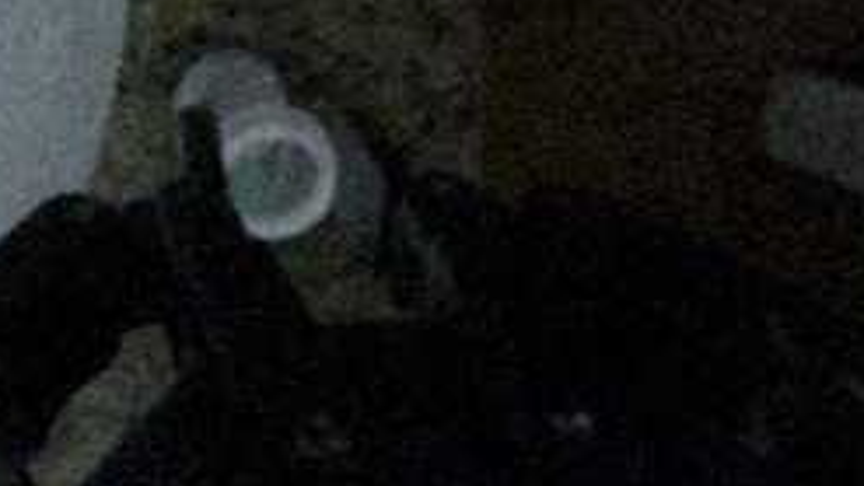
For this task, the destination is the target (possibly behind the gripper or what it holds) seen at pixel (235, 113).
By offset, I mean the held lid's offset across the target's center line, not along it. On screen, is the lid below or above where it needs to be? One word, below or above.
below

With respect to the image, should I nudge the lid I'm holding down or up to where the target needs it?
up

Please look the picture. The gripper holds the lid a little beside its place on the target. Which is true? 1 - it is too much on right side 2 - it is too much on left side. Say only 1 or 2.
1

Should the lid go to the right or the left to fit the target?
It should go to the left.
